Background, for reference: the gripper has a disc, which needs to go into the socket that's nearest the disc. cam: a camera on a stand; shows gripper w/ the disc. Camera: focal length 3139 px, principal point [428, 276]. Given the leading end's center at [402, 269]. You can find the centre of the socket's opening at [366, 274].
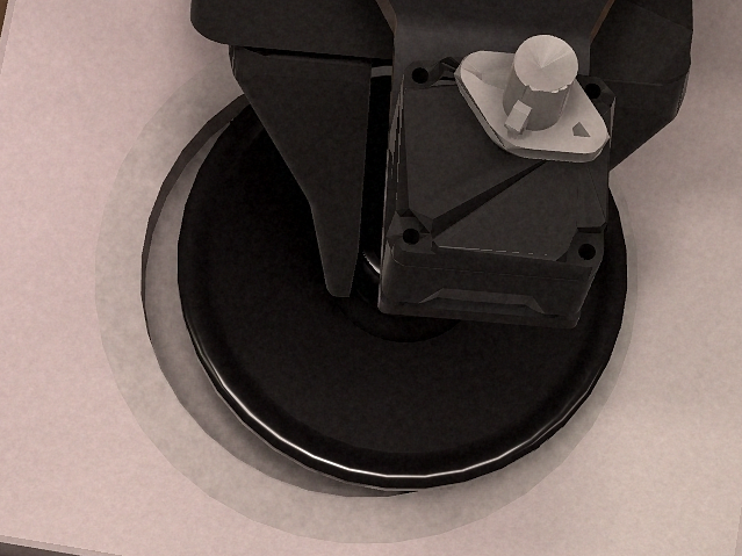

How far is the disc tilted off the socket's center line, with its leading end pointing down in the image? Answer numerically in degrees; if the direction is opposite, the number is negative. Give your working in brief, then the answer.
Leading end at [402, 269]
10 mm back along its center line: [407, 255]
If it were straight, that would be at [402, 255]
The difference has a component of 0.1 px up in the image
At about 5.87 px/mm, that's 0.1 / 5.87 = 0.0 mm
Its top leans asin(0.0 / 10) = 0° that way
Answer: 0
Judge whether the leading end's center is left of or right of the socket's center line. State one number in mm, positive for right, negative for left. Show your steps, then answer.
Leading end at [402, 269], socket at [366, 274]
Gap along the axis ≈ 3.4 mm
Pushed straight in, it lands at [402, 273]
Its miss has a component of 35.6 px right
Scale that way ≈ 5.89 px/mm
Offset = 35.6 / 5.89 = 6.0 mm
Answer: 6.0
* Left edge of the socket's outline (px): [140, 273]
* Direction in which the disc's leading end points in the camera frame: [-0.10, 0.23, 0.97]
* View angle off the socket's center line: 13 degrees
